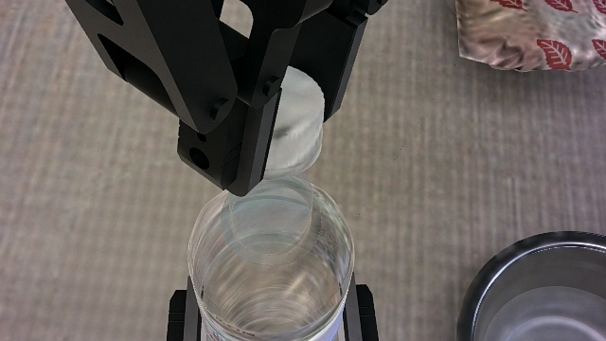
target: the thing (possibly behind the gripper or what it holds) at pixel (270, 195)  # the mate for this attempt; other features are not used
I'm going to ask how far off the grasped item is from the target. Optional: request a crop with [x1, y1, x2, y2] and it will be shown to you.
[170, 50, 380, 260]
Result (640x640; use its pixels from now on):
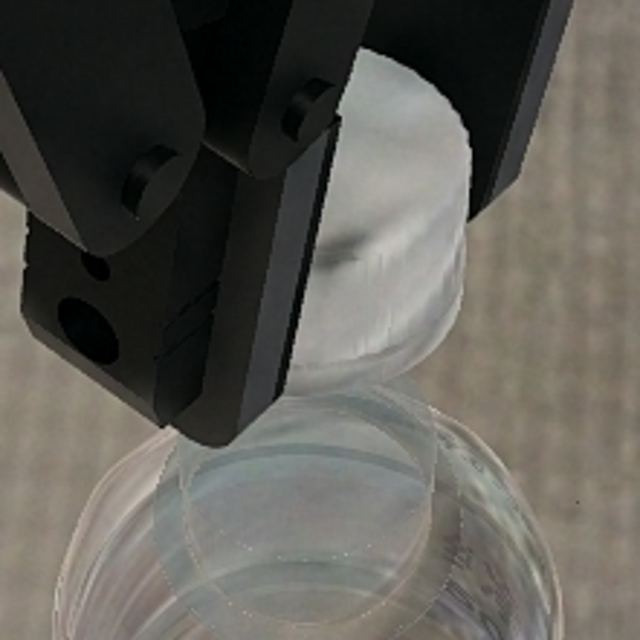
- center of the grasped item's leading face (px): [294, 275]
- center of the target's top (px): [307, 442]
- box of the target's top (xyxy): [175, 329, 437, 563]
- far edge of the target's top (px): [306, 328]
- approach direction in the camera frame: [-0.04, 0.48, 0.88]
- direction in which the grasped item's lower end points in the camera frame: [-0.05, 0.69, 0.72]
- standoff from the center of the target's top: 17.2 mm
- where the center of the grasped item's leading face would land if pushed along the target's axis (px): [295, 366]
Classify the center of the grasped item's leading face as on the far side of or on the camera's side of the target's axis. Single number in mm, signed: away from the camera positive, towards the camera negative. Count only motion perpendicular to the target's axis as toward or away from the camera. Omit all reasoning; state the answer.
8.4
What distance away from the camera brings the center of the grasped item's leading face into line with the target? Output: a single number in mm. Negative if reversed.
-8.4
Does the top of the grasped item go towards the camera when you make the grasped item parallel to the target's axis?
yes
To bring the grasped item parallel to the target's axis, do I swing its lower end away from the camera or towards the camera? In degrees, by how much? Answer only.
away, 15 degrees
